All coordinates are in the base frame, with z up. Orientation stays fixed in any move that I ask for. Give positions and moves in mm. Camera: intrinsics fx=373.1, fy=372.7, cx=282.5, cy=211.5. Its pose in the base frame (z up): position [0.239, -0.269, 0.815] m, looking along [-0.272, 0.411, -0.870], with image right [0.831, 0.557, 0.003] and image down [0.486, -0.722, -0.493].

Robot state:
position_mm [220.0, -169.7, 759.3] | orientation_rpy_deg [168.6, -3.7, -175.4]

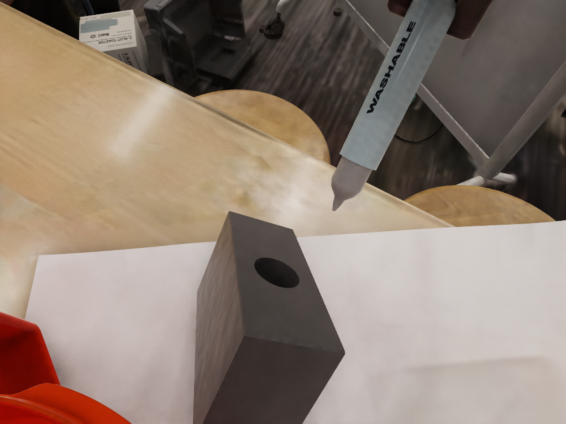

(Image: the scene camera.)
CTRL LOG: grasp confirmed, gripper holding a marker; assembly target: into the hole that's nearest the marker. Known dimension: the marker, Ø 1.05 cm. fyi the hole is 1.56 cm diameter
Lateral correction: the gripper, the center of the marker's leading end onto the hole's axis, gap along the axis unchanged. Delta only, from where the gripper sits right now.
[-8.2, 3.9, -3.8]
